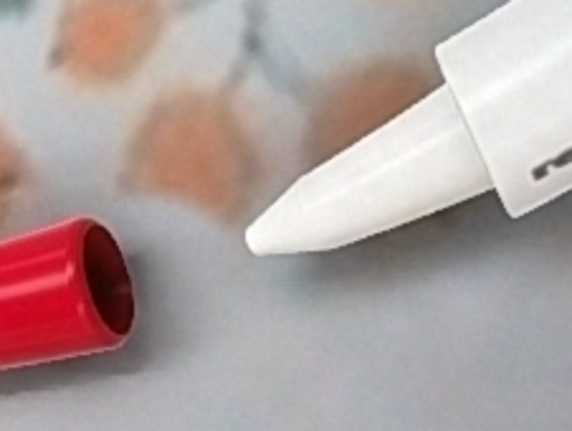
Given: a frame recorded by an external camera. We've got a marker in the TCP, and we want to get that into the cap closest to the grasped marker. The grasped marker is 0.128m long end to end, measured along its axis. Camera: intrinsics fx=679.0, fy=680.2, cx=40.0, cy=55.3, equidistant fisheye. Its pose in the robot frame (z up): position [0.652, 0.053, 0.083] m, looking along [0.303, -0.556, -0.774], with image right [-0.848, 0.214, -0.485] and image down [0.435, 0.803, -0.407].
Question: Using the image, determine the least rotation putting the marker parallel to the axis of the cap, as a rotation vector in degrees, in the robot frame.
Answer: [-1, -16, -2]
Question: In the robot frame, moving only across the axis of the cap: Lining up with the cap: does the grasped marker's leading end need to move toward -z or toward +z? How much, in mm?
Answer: -z, 3 mm
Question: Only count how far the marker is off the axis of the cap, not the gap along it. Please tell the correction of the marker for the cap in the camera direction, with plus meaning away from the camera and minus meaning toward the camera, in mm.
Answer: +3 mm
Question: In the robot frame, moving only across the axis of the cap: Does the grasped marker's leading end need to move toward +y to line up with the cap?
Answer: no
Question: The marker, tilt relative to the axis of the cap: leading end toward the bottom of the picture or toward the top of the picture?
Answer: down
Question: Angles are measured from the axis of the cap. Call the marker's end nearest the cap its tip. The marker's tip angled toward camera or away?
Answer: away
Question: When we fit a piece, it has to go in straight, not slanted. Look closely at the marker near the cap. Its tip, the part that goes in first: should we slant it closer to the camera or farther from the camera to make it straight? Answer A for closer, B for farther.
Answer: A
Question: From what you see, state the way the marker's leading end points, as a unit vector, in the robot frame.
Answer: [0.96, -0.05, -0.27]
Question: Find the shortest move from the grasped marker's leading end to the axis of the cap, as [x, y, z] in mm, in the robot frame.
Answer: [-0.1, -1.2, -2.8]
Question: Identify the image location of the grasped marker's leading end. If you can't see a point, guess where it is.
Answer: (251, 242)
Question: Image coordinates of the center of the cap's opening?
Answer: (109, 279)
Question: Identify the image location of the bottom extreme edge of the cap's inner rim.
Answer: (124, 334)
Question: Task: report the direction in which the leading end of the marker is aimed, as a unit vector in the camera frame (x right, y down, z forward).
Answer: [-0.69, 0.49, 0.53]
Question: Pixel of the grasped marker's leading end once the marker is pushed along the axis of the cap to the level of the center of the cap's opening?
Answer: (101, 286)
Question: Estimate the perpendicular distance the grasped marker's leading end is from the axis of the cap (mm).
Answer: 3 mm
